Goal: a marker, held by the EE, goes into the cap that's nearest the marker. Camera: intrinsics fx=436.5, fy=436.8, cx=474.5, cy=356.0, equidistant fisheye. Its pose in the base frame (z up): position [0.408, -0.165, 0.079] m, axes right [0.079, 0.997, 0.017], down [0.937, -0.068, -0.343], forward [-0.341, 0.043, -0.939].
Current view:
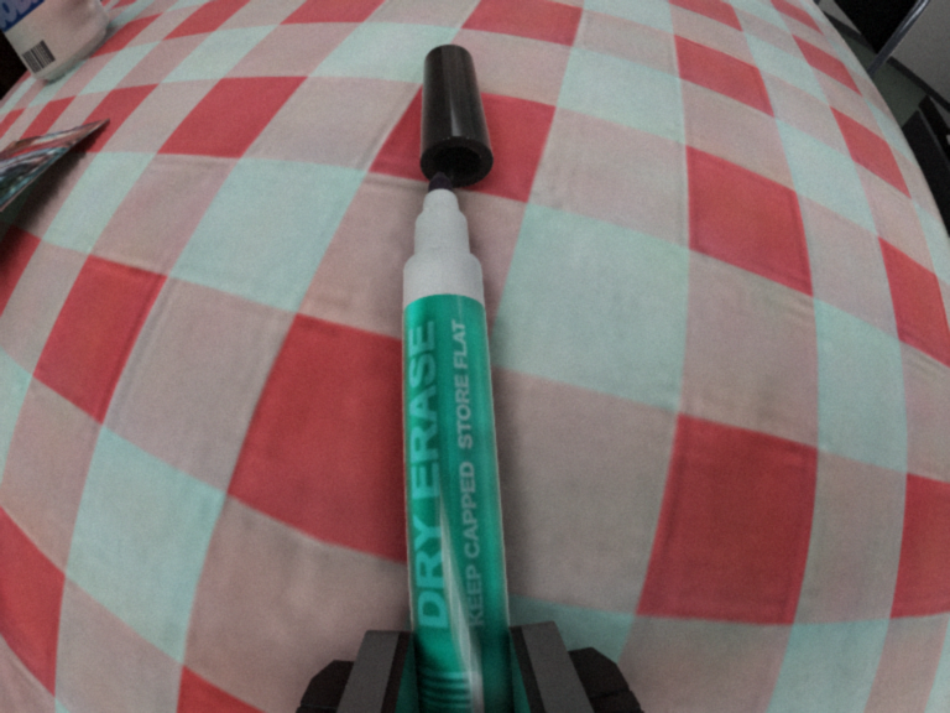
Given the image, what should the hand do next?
Tilt the marker's tail end 3° away from the camera, pivoting on its leading end. Move the marker 4 mm right. Then guide it straight in.
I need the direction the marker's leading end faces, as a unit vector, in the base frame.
[-1.00, 0.02, -0.04]
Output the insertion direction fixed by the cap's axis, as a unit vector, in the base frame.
[-1.00, 0.00, 0.00]
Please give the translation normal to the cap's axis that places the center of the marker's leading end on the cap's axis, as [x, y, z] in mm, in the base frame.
[0.0, 3.9, 1.6]
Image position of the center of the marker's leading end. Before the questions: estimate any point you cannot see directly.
(439, 173)
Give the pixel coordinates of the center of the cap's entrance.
(456, 164)
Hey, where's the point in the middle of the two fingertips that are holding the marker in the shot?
(465, 700)
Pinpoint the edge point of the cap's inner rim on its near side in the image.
(456, 146)
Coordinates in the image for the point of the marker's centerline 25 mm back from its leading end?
(442, 263)
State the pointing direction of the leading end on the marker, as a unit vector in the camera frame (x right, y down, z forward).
[-0.06, -0.92, 0.38]
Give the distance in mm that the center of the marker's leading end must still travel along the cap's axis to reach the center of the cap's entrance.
1 mm
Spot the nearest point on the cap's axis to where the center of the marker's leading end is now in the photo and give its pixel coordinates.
(457, 167)
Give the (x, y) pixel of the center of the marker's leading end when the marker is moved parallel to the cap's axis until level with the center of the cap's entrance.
(439, 170)
